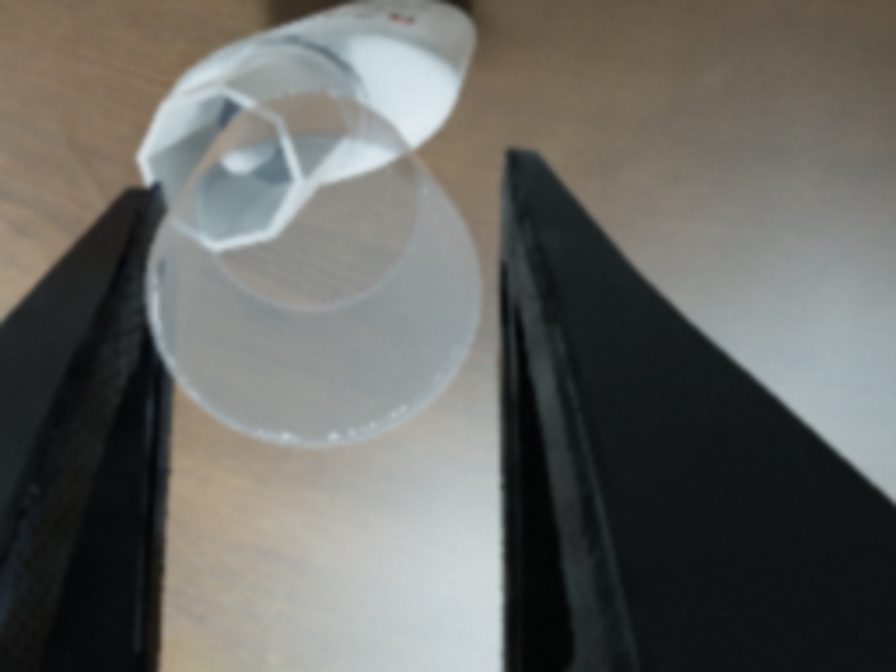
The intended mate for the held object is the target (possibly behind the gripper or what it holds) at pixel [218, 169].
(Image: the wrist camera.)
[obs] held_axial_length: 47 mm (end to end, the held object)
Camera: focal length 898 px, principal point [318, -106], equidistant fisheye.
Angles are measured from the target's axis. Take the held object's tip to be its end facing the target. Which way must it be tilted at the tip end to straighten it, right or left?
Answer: right

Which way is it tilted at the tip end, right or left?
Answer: left

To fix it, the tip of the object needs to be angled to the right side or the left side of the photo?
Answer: It needs to be angled to the right side.

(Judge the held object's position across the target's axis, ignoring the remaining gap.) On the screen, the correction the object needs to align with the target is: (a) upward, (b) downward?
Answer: (a) upward

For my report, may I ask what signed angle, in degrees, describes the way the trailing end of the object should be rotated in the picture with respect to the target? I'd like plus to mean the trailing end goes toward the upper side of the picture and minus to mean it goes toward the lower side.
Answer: -6°

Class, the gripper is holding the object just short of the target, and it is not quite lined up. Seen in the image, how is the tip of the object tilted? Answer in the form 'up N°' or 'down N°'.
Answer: down 6°

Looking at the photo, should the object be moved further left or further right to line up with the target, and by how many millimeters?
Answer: Further left, 15.4 mm

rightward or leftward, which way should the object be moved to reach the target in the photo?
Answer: leftward

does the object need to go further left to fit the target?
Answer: yes
